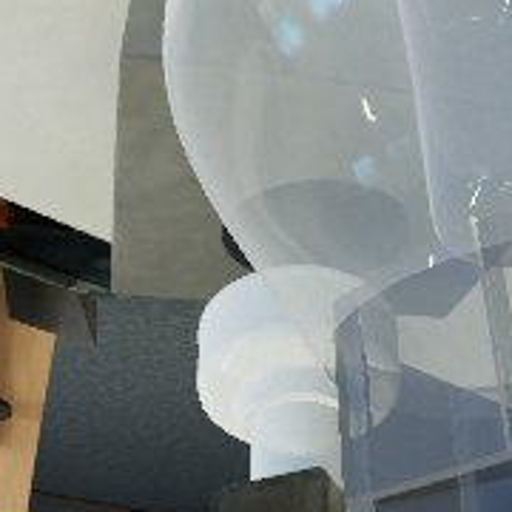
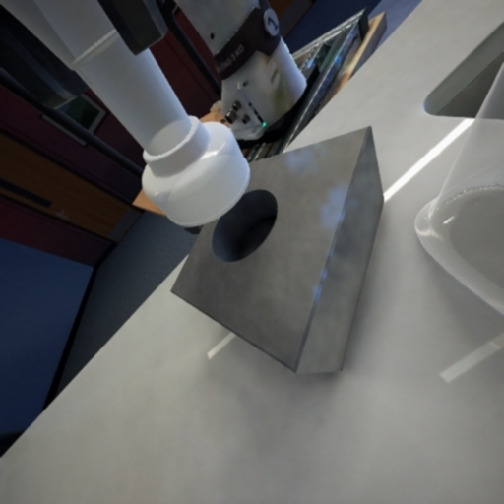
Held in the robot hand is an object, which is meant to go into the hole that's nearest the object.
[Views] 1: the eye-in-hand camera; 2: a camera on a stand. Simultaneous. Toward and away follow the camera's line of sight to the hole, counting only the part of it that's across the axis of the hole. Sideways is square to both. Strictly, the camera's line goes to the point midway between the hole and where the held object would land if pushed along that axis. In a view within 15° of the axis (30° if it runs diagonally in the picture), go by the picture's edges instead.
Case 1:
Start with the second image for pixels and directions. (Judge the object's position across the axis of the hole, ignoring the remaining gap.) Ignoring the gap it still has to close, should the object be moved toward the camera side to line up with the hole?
Yes
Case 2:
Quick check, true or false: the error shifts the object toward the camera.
False
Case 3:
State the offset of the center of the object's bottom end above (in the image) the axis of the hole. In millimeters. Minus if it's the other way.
+2.3
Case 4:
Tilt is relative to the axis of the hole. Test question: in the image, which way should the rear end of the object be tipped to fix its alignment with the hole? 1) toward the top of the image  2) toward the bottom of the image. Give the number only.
2
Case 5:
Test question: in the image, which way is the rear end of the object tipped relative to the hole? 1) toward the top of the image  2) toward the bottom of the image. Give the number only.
1
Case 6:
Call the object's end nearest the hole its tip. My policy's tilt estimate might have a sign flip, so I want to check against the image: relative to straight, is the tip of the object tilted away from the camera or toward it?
The tip is tilted away from the camera.
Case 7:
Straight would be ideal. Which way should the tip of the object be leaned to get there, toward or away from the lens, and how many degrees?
Toward the lens, 13°
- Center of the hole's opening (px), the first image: (317, 236)
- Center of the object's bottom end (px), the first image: (298, 336)
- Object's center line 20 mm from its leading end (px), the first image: (300, 414)
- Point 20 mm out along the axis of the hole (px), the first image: (321, 317)
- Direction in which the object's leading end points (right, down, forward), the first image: [-0.03, -0.73, 0.68]
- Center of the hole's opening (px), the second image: (241, 223)
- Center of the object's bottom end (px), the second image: (206, 187)
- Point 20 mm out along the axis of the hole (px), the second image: (212, 199)
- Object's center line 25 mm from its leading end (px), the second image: (165, 132)
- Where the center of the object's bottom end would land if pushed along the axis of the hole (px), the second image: (239, 216)
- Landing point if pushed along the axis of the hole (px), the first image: (294, 242)
